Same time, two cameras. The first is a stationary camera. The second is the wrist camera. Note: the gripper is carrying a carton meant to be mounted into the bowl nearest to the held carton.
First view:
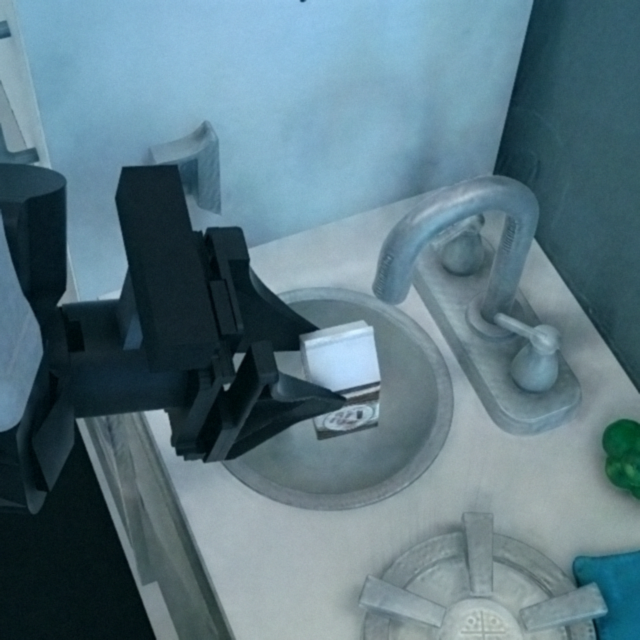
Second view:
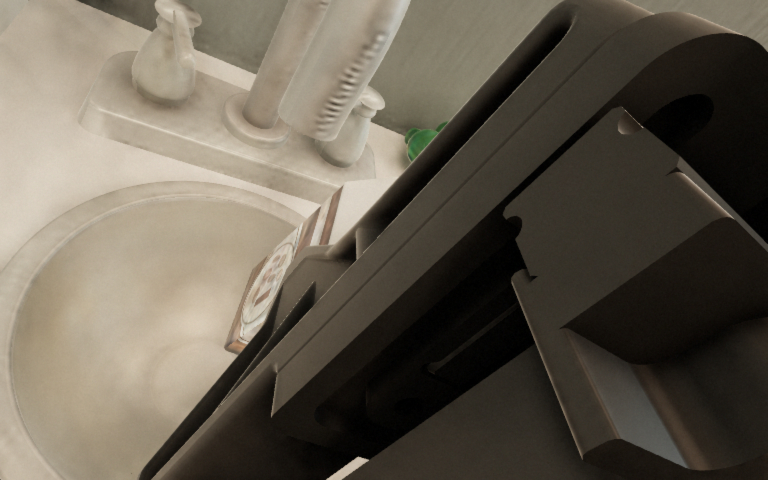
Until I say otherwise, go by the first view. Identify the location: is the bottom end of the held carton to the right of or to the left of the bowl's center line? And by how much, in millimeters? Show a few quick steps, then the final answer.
Lower end at (340, 405), bowl at (325, 390)
Gap along the axis ≈ 11.5 mm
Pushed straight in, it lands at (339, 414)
Its miss has a component of 16.2 px to the right
Scale that way ≈ 1.63 px/mm
Offset = 16.2 / 1.63 = 9.9 mm
So: right, 9.9 mm
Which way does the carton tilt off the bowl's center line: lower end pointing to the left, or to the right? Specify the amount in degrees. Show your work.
Lower end at (340, 405)
50 mm back along its center line: (339, 372)
If it were straight, that would be at (345, 361)
The difference has a component of 4.5 px to the left
At about 1.76 px/mm, that's 4.5 / 1.76 = 2.6 mm
Its top leans asin(2.6 / 50) = 3° that way, so its lower end points to the right
So: right, 3°
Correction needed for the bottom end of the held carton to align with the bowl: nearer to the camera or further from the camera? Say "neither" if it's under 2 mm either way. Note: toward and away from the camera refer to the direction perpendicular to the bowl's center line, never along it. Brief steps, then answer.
The first view: lower end at (340, 405), bowl at (325, 390)
The second view: lower end at (280, 323), bowl at (227, 329)
Let g be the gap along the axis, d the offset away from the first view's camera, and s the offset to the right in the first view
s ≈ 10.0 mm
In the first view it looks -7.8 mm out along the axis: 0.51 g + 0.86 d - 0.01 s = -7.8
In the second view it looks 16.8 mm across the axis (right is positive): -0.99 d + 0.11 s = 16.8
Solving: g = 11.6 mm, d = -15.9 mm
So: further
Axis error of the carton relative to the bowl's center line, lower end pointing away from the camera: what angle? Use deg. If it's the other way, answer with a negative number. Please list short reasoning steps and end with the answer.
Lower end at (340, 405)
50 mm back along its center line: (339, 372)
If it were straight, that would be at (345, 361)
The difference has a component of 11.6 px nearer to the camera
At about 1.5 px/mm, that's 11.6 / 1.5 = 7.7 mm
Its top leans asin(7.7 / 50) = 9° that way, so its lower end points further from the camera
So: +9
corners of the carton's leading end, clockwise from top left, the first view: (303, 383), (362, 370), (378, 426), (317, 440)
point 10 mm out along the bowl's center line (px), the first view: (326, 382)
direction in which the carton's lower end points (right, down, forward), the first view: [0.03, 0.43, 0.90]
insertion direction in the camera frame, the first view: [-0.04, 0.56, 0.83]
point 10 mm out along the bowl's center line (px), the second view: (234, 319)
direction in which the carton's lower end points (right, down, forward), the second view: [-0.60, 0.42, 0.68]
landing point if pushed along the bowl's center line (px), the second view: (271, 334)
